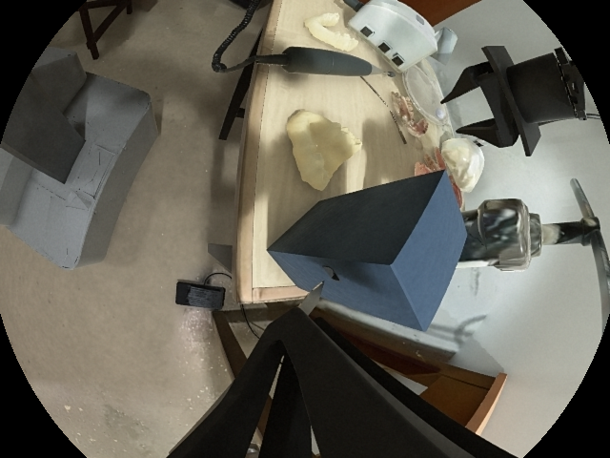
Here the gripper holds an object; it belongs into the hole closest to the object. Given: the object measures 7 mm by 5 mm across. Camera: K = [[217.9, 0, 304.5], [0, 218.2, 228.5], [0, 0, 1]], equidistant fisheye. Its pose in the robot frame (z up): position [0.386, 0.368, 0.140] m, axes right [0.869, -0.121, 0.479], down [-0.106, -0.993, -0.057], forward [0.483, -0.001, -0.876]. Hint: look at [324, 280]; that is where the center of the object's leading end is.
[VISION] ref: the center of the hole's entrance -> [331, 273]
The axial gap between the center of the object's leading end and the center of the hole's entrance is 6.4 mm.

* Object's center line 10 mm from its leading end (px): [309, 301]
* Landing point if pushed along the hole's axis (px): [334, 269]
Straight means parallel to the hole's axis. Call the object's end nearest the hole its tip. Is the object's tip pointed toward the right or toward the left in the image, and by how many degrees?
Toward the left, 6°
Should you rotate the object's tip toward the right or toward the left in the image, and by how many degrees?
Toward the right, 6°
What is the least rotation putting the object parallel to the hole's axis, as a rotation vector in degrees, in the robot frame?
[3, -4, -4]
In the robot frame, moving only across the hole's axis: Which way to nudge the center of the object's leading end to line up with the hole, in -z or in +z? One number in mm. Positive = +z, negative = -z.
-5
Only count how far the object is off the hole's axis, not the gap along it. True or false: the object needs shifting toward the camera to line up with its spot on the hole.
False
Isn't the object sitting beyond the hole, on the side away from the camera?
No
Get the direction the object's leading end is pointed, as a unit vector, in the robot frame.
[0.79, 0.61, -0.08]
